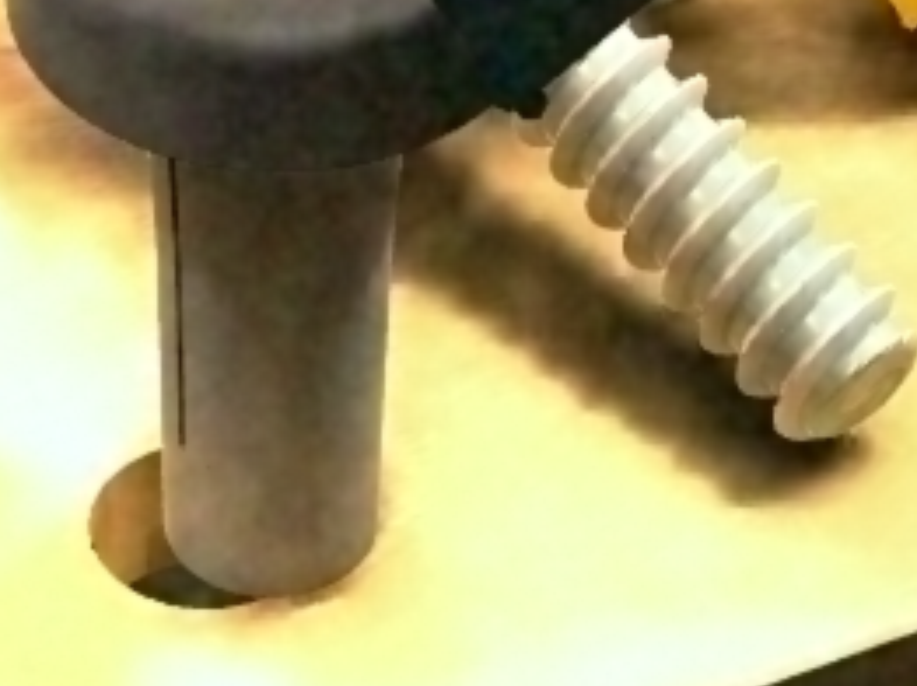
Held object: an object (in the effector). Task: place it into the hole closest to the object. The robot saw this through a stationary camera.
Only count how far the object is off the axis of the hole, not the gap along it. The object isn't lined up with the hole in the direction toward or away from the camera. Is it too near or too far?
Too near
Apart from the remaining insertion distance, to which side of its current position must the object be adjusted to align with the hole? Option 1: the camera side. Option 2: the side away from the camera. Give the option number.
2
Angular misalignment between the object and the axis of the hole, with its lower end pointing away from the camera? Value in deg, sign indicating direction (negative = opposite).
-1
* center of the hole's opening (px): [206, 523]
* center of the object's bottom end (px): [270, 524]
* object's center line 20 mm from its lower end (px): [273, 300]
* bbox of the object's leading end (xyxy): [163, 449, 377, 600]
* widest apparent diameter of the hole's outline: 234 px
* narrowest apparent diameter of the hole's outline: 167 px
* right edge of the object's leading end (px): [378, 524]
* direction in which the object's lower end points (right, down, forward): [-0.01, 0.70, 0.72]
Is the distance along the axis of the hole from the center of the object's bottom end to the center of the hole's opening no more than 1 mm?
yes
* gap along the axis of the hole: 1 mm
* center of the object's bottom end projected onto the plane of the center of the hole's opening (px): [270, 531]
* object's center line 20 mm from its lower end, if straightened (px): [270, 303]
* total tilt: 1°
